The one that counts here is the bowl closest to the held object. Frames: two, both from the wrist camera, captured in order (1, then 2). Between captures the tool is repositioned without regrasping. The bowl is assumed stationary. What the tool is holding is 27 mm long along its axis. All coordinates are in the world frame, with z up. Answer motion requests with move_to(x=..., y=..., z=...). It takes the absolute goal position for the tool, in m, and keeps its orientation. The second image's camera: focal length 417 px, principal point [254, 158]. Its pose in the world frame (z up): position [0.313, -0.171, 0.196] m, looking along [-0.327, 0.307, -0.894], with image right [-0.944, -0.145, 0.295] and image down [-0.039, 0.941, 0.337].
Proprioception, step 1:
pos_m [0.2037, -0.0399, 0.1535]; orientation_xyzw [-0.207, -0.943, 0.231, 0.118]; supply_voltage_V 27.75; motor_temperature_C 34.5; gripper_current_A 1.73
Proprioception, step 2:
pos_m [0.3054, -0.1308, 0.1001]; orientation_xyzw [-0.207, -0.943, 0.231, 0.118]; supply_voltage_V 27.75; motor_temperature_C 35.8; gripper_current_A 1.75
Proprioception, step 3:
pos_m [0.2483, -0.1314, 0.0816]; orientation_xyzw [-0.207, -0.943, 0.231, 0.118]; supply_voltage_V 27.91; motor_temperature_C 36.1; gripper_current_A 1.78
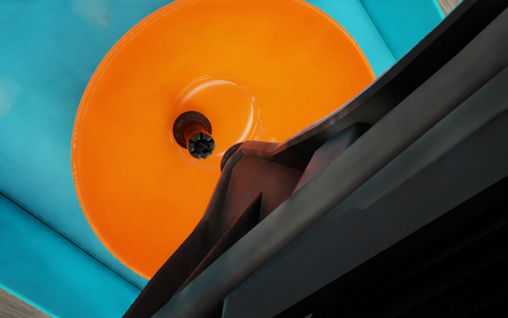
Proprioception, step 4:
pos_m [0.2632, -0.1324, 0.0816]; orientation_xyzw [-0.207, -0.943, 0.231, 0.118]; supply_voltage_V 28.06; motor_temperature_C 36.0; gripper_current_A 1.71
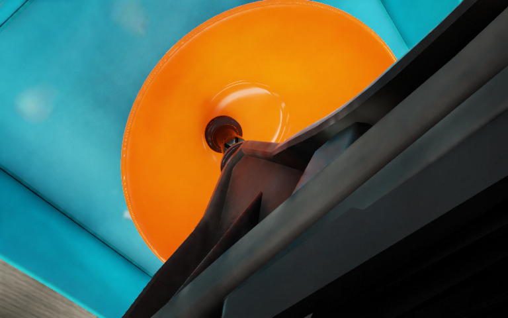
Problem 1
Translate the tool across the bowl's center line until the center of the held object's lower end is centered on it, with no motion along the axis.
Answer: move_to(x=0.2475, y=-0.1327, z=0.0816)
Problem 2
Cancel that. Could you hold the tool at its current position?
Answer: move_to(x=0.2632, y=-0.1324, z=0.0816)
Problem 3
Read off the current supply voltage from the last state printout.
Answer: 28.06 V
